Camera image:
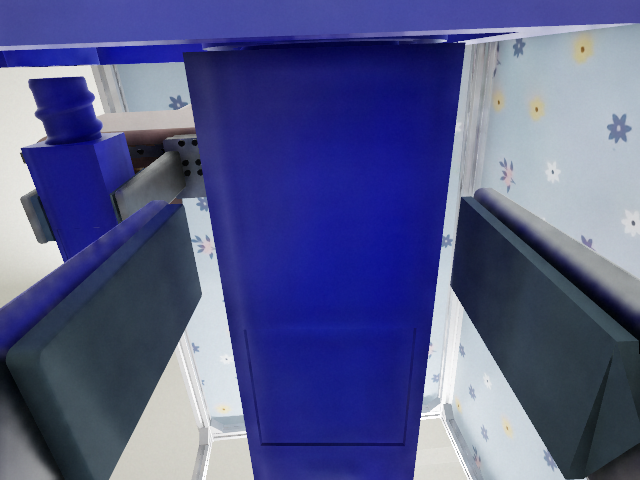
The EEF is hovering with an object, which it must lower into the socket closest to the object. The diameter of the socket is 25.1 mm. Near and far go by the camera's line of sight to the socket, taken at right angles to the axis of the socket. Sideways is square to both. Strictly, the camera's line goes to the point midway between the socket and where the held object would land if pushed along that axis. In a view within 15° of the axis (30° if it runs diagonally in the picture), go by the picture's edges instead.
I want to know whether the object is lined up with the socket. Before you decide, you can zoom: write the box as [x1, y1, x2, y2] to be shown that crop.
[0, 0, 240, 240]
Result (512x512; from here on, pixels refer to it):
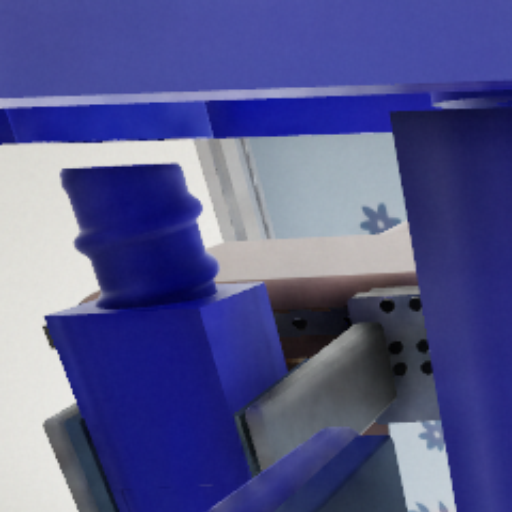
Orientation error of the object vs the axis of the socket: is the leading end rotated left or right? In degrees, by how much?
0.6° left
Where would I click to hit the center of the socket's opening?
(120, 140)
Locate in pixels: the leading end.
(120, 165)
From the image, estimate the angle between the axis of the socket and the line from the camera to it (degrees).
89.5
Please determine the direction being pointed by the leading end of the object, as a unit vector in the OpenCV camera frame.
[-0.04, -0.90, -0.43]
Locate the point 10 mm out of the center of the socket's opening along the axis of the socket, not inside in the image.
(136, 195)
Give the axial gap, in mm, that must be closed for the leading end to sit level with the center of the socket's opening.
4.5 mm
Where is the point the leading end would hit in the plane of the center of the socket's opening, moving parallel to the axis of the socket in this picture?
(113, 140)
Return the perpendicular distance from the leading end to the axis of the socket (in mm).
1.8
